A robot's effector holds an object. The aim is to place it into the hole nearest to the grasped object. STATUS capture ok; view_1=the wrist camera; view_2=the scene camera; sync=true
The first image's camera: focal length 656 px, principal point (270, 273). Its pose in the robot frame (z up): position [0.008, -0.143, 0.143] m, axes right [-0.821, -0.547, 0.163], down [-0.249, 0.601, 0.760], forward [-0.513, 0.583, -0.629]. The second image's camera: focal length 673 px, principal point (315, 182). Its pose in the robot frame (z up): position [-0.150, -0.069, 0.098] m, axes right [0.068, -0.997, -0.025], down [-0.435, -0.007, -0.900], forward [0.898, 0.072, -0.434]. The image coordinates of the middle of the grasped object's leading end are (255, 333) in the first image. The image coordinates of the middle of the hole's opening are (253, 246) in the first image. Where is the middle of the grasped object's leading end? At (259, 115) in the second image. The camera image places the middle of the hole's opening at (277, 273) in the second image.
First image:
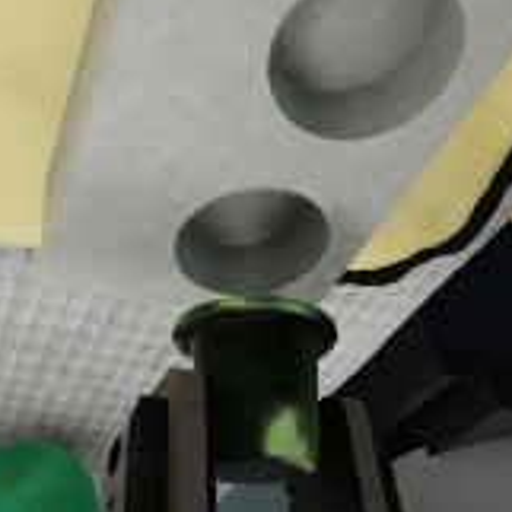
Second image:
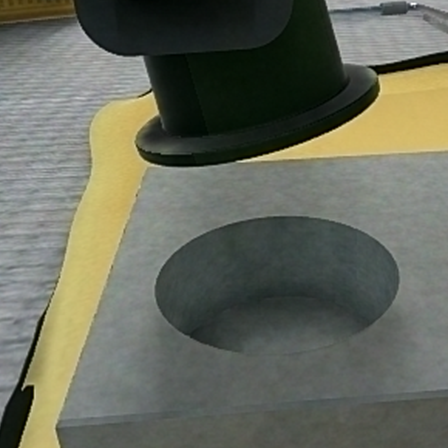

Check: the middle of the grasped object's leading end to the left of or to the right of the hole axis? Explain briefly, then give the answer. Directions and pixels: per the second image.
Leading end at (259, 115), hole at (277, 273)
Gap along the axis ≈ 24.3 mm
Pushed straight in, it lands at (269, 264)
Its miss has a component of 8.4 px left
Scale that way ≈ 6.56 px/mm
Offset = 8.4 / 6.56 = 1.3 mm
So: left

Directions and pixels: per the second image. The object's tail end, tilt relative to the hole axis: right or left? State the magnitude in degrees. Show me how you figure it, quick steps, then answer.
Leading end at (259, 115)
10 mm back along its center line: (239, 46)
If it were straight, that would be at (254, 44)
The difference has a component of 15.4 px left
At about 7.55 px/mm, that's 15.4 / 7.55 = 2.0 mm
Its tail end leans asin(2.0 / 10) = 12° that way, so its leading end points right
So: 12 degrees left

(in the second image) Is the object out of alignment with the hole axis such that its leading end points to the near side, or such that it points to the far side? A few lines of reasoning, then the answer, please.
Leading end at (259, 115)
10 mm back along its center line: (239, 46)
If it were straight, that would be at (254, 44)
The difference has a component of 1.2 px to the far side
At about 1.87 px/mm, that's 1.2 / 1.87 = 0.6 mm
Its tail end leans asin(0.6 / 10) = 3° that way, so its leading end points to the near side
So: near side

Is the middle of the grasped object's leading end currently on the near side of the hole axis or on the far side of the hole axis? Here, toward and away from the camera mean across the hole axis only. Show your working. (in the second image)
The second image: leading end at (259, 115), hole at (277, 273)
The first image: leading end at (255, 333), hole at (253, 246)
Let g be the gap along the axis, d the offset away from the second image's camera, and s the offset to the right in the second image
s ≈ -1.3 mm
In the second image it looks 21.9 mm out along the axis: 0.84 g + 0.55 d = 21.9
In the first image it looks -3.1 mm across the axis (right is positive): -0.86 d + 0.52 s = -3.1
Solving: g = 24.2 mm, d = 2.8 mm
So: far side
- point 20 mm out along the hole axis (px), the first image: (266, 315)
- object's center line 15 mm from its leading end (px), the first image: (255, 402)
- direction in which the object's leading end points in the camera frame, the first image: [-0.02, -0.86, 0.51]
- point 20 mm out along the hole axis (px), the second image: (270, 152)
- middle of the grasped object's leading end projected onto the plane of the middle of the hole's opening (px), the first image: (239, 248)

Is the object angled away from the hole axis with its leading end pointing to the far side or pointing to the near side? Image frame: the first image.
near side

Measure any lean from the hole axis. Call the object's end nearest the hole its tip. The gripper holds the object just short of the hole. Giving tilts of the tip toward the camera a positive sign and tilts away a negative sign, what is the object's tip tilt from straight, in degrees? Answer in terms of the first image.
+8°
